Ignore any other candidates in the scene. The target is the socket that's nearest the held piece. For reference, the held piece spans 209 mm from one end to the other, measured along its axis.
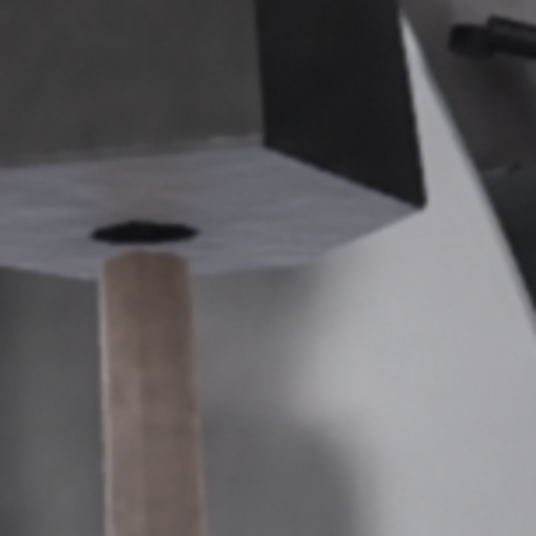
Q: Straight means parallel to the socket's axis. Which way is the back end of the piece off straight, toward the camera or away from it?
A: Toward the camera, by 7°.
